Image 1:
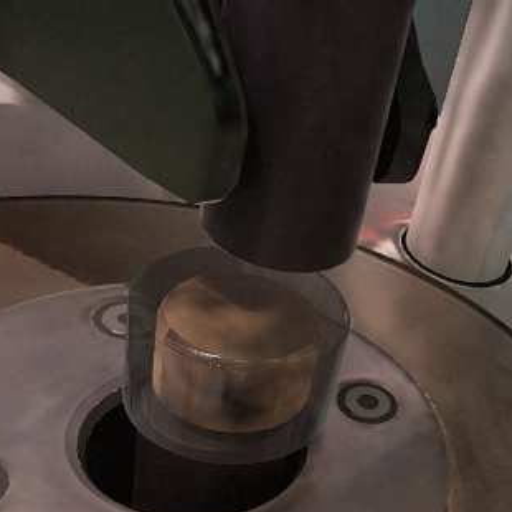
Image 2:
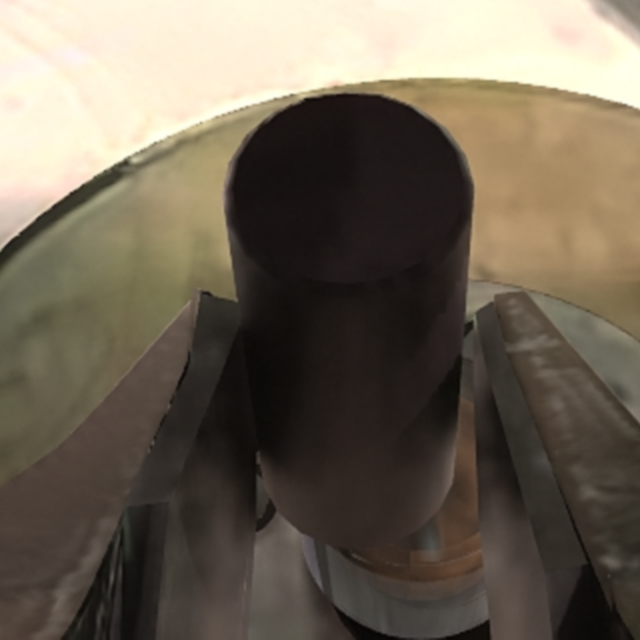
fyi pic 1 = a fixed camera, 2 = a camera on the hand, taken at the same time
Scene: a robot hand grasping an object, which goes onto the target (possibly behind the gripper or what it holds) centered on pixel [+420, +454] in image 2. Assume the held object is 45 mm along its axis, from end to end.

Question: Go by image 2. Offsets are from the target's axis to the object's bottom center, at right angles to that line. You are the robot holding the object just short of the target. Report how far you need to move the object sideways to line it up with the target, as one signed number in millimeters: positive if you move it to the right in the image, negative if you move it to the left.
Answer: +5.9 mm

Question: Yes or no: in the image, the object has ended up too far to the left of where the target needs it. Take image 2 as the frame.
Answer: Yes

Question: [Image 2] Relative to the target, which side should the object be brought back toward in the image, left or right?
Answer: Right

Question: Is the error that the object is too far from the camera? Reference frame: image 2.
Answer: No

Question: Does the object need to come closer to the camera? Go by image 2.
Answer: No.
